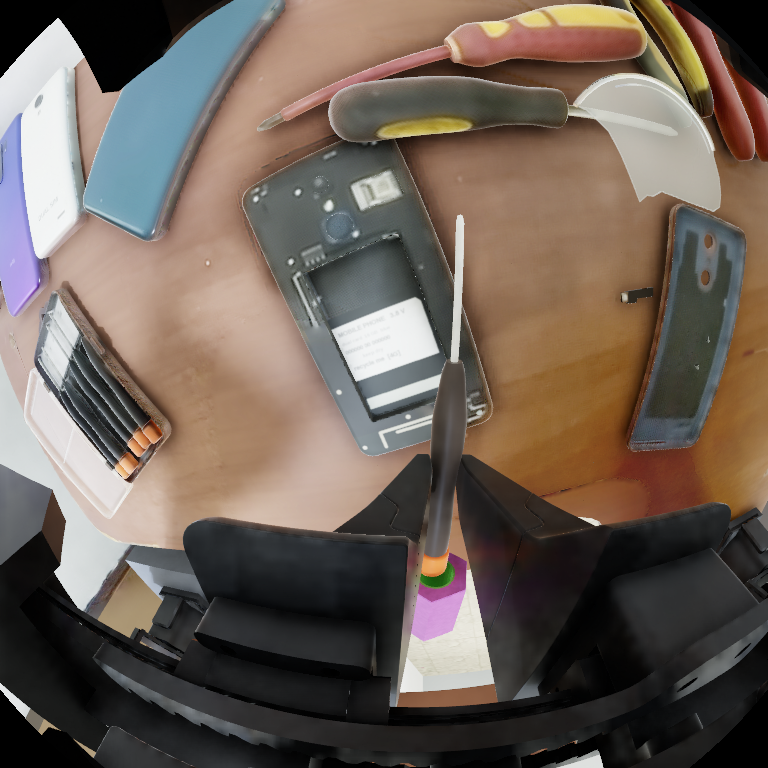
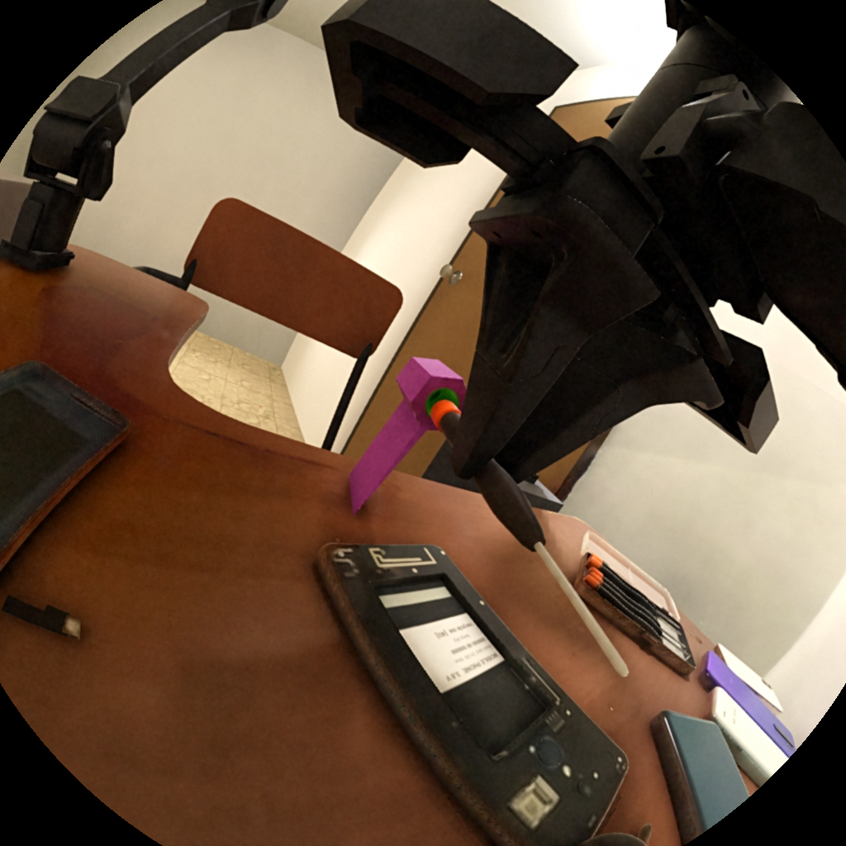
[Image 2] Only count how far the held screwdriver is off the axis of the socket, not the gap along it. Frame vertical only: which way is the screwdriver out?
Toward the bottom
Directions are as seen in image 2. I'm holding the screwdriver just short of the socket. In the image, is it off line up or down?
down
